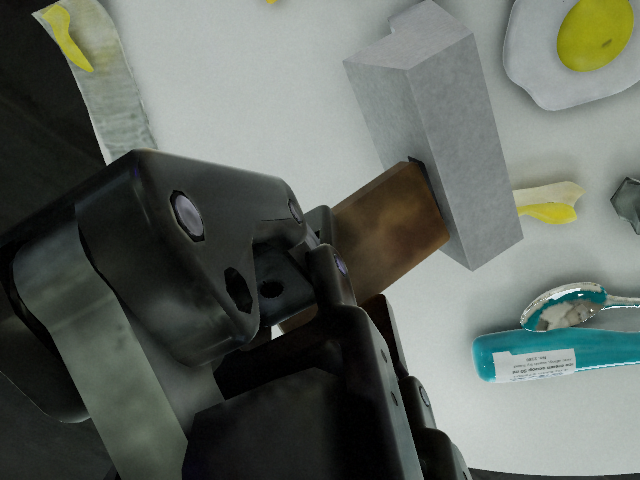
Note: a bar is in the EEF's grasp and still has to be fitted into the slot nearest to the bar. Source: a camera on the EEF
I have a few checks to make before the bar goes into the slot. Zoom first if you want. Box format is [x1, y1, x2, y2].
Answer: [310, 100, 510, 300]
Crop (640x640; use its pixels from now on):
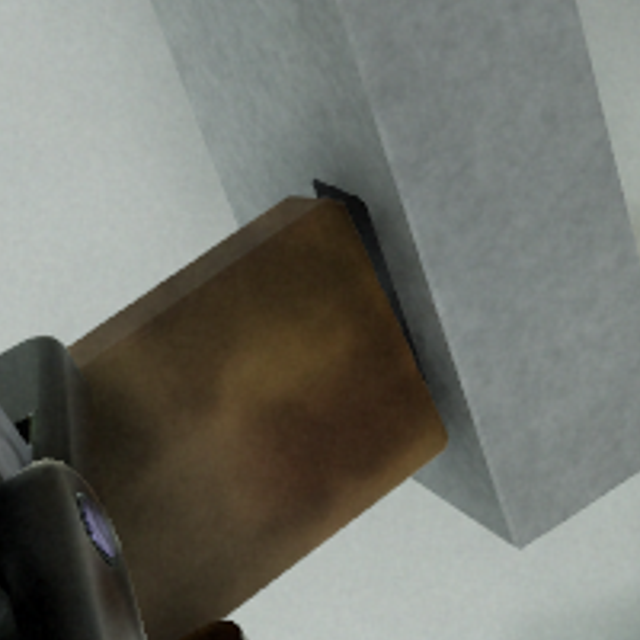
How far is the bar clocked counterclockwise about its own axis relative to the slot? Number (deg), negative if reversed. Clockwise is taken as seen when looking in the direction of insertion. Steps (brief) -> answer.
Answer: Across its leading end, its midline runs from (318, 190) to (430, 437)
Matched to the slot, that would run from (332, 192) to (416, 432)
So it's rolled about 9° counterclockwise
Answer: 9
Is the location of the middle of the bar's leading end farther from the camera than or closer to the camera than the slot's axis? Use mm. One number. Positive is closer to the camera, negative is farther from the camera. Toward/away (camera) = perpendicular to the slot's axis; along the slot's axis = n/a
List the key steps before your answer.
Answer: Leading end at (376, 318), slot at (381, 316)
Gap along the axis ≈ 2.3 mm
Pushed straight in, it lands at (393, 307)
Its miss has a component of 14.8 px closer to the camera
Scale that way ≈ 3.31 px/mm
Offset = 14.8 / 3.31 = 4.5 mm
Answer: 4.5
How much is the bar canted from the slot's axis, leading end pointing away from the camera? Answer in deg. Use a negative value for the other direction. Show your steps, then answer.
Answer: Leading end at (376, 318)
30 mm back along its center line: (165, 470)
If it were straight, that would be at (149, 459)
The difference has a component of 5.6 px closer to the camera
At about 1.88 px/mm, that's 5.6 / 1.88 = 3.0 mm
Its tail end leans asin(3.0 / 30) = 6° that way, so its leading end points farther from the camera
Answer: 6
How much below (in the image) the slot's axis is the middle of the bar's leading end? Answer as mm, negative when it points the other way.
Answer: -0.1
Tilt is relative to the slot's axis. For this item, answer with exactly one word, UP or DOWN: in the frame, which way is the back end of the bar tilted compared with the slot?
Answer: DOWN
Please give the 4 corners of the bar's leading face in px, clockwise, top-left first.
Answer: (292, 188), (344, 191), (458, 445), (404, 430)
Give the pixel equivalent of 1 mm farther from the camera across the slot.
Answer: 3.2
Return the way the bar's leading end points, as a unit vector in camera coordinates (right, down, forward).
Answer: [0.79, -0.56, 0.24]
